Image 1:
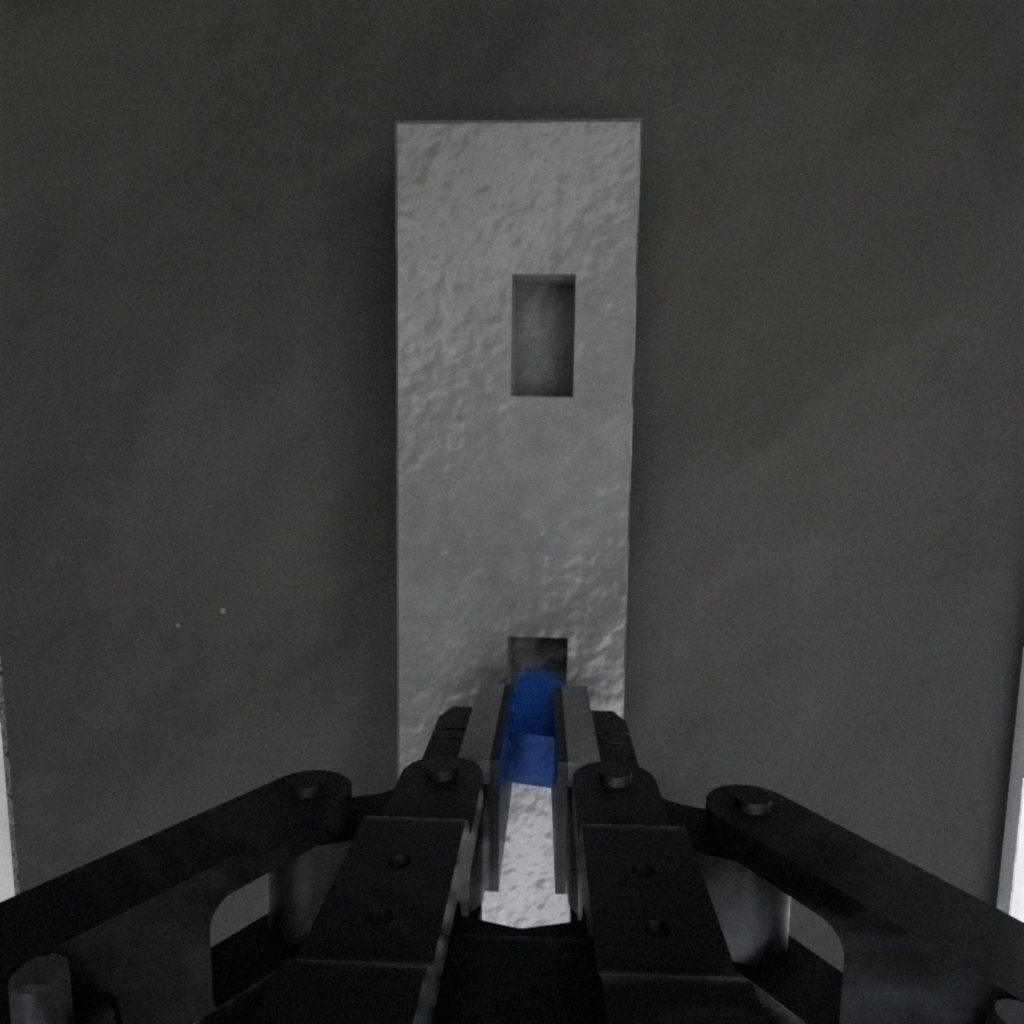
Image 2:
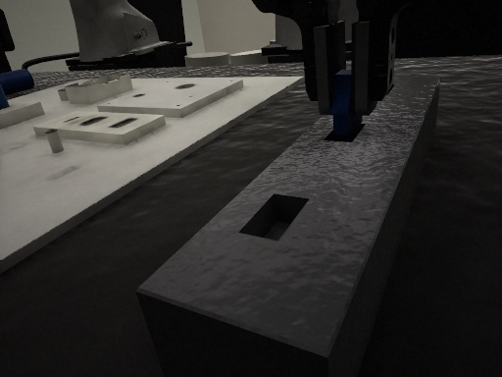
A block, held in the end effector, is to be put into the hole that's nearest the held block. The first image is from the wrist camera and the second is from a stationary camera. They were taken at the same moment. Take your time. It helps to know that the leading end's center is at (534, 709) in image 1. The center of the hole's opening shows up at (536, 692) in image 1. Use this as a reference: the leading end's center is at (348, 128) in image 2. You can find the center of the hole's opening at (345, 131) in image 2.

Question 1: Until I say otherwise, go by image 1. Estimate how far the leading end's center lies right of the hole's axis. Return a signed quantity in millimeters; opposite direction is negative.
-0.2
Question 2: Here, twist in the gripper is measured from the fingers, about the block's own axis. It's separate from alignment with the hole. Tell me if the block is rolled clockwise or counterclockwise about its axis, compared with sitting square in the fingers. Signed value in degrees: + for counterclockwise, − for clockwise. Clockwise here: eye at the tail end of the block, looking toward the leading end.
-7
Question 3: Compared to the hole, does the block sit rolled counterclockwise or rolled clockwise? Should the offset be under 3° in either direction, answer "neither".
clockwise
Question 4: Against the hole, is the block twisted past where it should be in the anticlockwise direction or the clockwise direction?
clockwise
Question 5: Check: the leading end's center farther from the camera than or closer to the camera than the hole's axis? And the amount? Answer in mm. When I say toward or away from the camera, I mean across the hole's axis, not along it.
farther, 3.6 mm
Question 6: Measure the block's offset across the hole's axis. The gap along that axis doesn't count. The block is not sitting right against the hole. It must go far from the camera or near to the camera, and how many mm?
Near to the camera, by 3.6 mm.
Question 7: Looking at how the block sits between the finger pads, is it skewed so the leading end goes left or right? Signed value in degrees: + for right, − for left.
0
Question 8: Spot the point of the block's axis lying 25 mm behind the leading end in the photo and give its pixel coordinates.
(531, 758)
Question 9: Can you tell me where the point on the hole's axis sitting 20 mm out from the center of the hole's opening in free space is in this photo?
(533, 729)
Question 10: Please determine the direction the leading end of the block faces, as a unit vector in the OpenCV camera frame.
[0.05, -0.10, 0.99]
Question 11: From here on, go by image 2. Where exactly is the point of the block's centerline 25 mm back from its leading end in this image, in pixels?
(347, 73)
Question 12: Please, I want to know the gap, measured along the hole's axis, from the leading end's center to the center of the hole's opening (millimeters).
0.6 mm
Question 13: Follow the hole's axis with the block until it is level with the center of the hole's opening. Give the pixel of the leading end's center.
(348, 129)
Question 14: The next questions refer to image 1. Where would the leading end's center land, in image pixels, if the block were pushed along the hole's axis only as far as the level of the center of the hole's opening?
(534, 708)
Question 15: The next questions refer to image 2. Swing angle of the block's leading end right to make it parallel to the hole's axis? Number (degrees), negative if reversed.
-1
